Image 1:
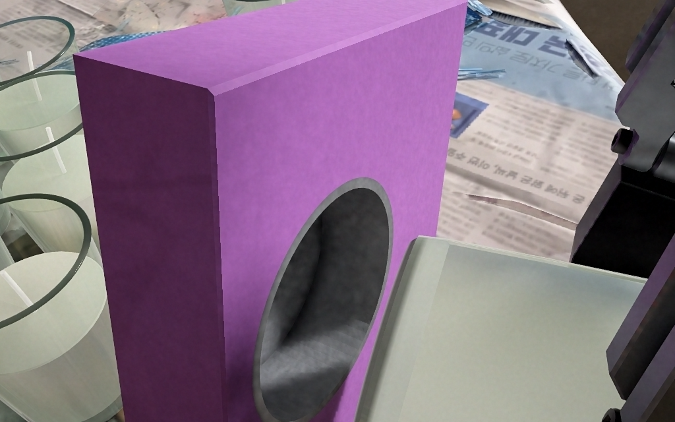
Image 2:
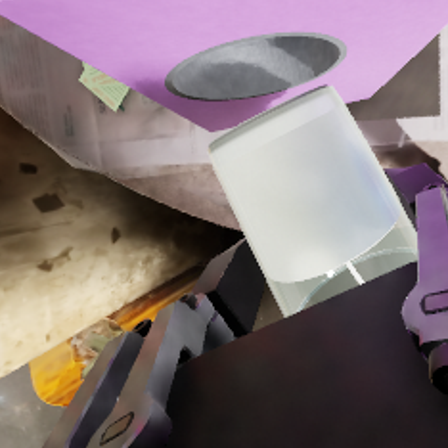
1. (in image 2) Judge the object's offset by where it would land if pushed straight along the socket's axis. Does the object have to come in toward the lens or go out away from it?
in
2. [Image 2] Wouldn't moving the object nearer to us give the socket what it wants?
Yes
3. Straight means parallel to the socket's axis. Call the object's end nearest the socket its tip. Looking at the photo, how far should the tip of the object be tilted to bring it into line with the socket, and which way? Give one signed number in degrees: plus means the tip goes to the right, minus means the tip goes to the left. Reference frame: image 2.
14°
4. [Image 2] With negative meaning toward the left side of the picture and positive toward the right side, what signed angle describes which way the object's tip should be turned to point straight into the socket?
+14°
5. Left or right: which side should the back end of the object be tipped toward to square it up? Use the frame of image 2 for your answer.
Left
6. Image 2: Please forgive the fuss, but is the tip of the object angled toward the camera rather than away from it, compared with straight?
Yes
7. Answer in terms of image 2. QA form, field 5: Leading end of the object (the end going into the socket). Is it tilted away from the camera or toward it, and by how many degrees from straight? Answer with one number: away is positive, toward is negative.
-7°
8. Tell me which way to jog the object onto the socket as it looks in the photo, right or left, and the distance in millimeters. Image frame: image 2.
Right, 1 millimeter
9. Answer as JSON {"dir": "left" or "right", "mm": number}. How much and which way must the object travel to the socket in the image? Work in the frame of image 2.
{"dir": "right", "mm": 1}
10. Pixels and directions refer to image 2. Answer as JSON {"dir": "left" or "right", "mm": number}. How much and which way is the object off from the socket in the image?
{"dir": "left", "mm": 1}
